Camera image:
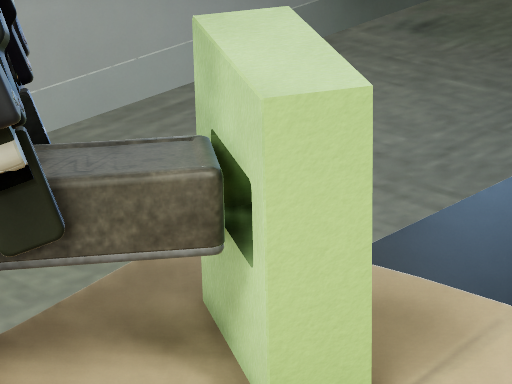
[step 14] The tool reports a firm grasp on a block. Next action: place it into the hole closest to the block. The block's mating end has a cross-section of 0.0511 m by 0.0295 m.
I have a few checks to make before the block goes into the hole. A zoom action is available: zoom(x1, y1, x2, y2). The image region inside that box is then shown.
zoom(40, 60, 320, 340)
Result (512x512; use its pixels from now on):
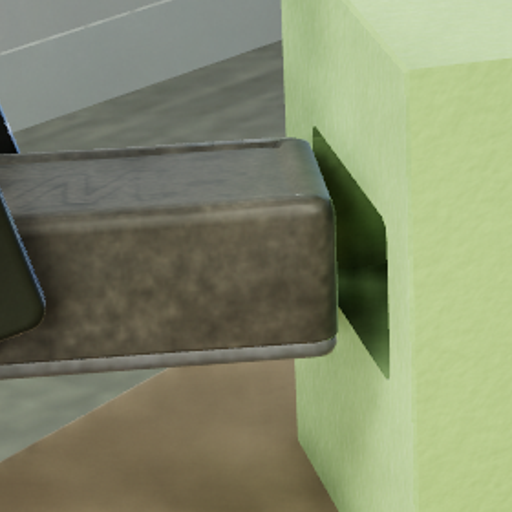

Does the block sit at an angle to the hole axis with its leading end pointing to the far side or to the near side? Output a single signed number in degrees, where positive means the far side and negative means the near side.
-8

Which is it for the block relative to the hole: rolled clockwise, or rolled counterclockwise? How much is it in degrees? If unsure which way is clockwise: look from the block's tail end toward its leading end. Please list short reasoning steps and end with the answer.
Across its leading end, its midline runs from (323, 167) to (330, 315)
Matched to the hole, that would run from (324, 170) to (329, 312)
So it's rolled about 7° counterclockwise
Answer: 7° counterclockwise

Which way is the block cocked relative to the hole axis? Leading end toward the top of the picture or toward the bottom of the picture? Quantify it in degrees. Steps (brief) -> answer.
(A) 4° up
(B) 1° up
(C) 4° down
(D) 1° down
Leading end at (327, 242)
50 mm back along its center line: (53, 259)
If it were straight, that would be at (57, 276)
The difference has a component of 17.4 px toward the top of the picture
At about 5.53 px/mm, that's 17.4 / 5.53 = 3.1 mm
Its tail end leans asin(3.1 / 50) = 4° that way, so its leading end points toward the bottom of the picture
Answer: C

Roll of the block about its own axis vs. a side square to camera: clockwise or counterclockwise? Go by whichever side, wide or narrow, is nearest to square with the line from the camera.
Clockwise

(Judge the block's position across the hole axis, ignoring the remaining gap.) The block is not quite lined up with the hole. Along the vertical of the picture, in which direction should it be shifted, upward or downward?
Downward
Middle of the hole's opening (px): (349, 249)
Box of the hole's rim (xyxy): [311, 121, 390, 386]
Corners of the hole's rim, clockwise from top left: (311, 121), (386, 222), (390, 386), (316, 273)
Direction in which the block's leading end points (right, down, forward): [0.99, -0.06, 0.10]
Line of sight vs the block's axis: 86°
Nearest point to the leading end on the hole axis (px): (328, 252)
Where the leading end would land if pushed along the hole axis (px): (348, 239)
